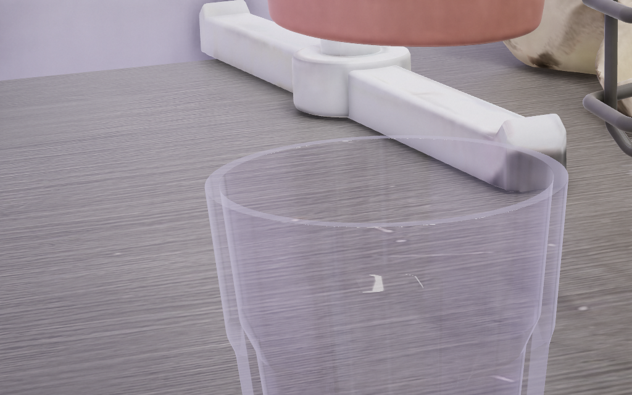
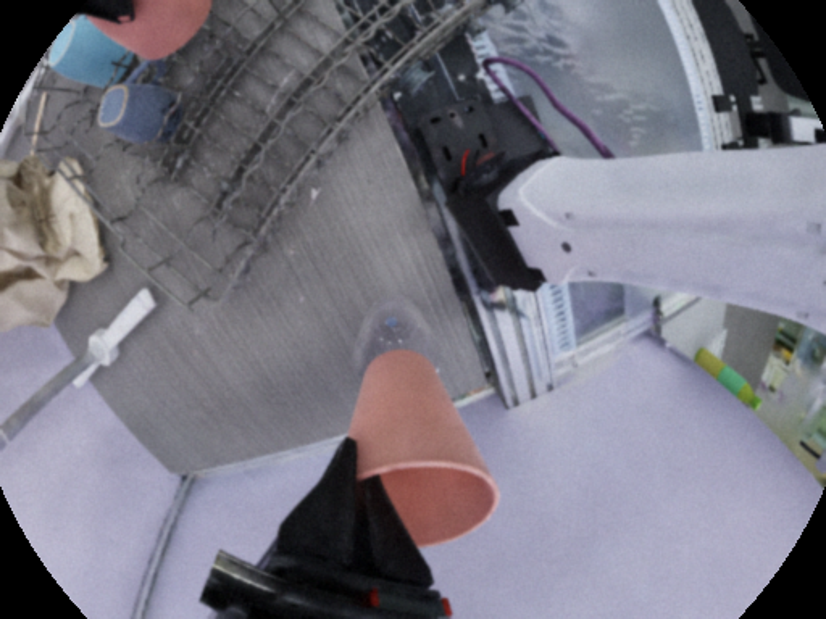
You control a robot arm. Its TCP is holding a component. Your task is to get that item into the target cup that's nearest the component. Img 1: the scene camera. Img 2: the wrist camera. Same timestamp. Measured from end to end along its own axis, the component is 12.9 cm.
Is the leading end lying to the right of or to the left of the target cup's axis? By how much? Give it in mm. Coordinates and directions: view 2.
1 mm right
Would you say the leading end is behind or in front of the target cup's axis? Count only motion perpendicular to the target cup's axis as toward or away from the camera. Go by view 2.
in front
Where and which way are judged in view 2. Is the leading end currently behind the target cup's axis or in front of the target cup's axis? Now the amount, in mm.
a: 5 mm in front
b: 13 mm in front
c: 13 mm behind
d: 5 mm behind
a
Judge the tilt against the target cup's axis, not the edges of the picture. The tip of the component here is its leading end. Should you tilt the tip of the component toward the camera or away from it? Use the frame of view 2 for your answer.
toward
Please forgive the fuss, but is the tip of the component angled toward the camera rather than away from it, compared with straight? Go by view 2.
No
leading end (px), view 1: (404, 26)
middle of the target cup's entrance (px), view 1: (385, 177)
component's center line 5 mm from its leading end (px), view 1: (405, 4)
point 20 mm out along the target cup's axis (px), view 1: (383, 92)
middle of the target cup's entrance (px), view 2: (397, 361)
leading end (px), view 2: (400, 380)
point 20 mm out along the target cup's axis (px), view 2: (398, 374)
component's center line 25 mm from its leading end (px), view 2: (402, 398)
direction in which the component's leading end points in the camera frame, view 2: [-0.10, -0.36, 0.93]
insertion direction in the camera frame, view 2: [-0.10, -0.41, 0.91]
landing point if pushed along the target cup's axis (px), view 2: (397, 357)
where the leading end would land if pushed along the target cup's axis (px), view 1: (408, 177)
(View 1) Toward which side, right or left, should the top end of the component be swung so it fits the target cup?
left
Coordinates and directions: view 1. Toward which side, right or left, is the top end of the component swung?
right
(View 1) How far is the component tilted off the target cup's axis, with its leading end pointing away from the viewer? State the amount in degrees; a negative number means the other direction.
0
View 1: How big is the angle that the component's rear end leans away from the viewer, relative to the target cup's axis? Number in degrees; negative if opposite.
0
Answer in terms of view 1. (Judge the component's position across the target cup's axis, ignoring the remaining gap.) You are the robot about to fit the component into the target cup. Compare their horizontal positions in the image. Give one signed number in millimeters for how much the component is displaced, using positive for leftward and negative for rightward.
-5 mm
